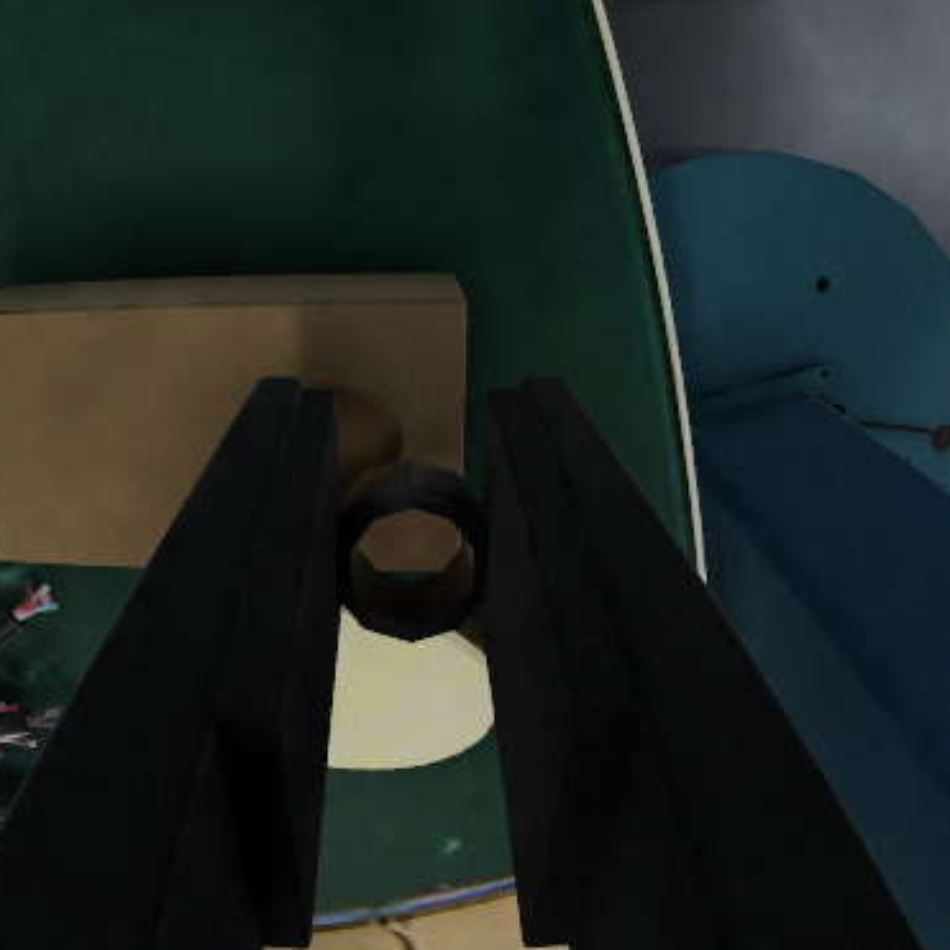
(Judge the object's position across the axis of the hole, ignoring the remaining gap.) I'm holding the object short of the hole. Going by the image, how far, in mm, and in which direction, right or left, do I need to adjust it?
8.9 mm, left
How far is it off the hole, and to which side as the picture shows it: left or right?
8.9 mm to the right
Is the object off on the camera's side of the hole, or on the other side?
the other side
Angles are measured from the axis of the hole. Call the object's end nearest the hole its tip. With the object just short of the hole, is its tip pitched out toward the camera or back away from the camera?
Back away from the camera
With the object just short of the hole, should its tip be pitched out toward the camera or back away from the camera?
Out toward the camera
